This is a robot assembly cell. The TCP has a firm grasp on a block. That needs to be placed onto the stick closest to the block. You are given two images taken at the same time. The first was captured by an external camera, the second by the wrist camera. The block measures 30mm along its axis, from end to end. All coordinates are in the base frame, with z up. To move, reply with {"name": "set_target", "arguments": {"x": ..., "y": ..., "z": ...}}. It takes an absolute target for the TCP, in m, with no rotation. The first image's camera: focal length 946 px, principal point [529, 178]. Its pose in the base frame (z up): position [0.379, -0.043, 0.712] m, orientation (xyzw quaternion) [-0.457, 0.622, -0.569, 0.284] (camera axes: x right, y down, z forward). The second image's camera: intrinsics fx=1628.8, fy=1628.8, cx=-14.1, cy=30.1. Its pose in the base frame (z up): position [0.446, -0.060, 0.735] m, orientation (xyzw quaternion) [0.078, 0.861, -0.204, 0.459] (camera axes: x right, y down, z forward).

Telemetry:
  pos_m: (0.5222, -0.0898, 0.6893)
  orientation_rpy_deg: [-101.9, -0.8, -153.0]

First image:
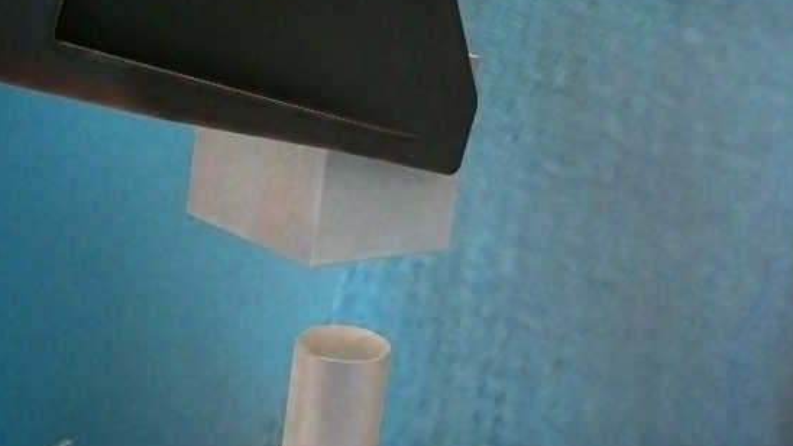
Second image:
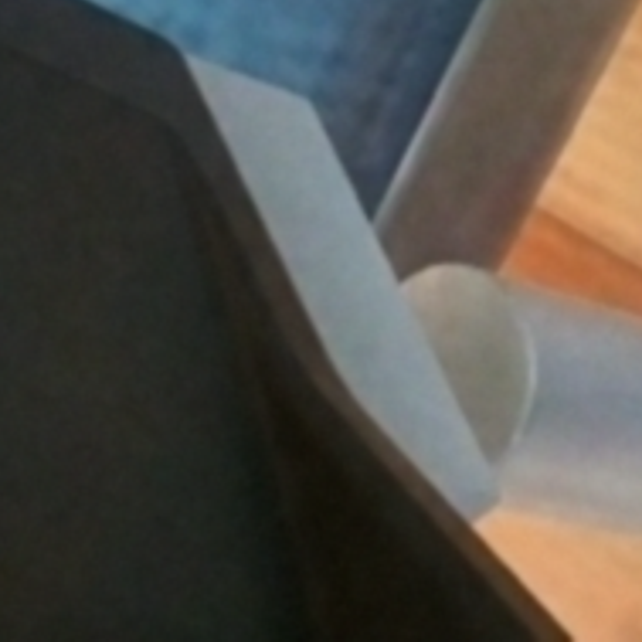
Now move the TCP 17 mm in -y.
{"name": "set_target", "arguments": {"x": 0.5222, "y": -0.1068, "z": 0.6893}}
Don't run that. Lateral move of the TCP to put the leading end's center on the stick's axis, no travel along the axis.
{"name": "set_target", "arguments": {"x": 0.5230, "y": -0.0962, "z": 0.6893}}
